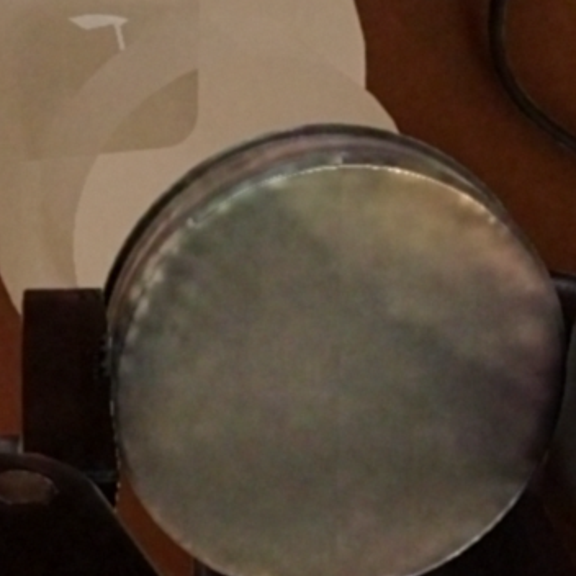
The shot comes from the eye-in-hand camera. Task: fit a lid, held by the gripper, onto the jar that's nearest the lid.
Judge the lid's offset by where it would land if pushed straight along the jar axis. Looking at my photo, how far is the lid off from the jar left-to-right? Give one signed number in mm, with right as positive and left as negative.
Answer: +1.1 mm
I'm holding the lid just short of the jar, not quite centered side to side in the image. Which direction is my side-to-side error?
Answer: Rightward.
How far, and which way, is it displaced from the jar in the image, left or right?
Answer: 1.1 mm right
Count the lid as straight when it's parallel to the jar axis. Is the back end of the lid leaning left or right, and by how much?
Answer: Left, 9°
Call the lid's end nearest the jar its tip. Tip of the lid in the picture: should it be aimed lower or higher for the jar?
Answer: higher
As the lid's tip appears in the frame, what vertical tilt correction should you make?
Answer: Tip tilted up
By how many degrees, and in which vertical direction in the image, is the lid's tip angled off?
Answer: 7° down
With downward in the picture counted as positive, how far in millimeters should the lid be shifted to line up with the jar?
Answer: -4.7 mm
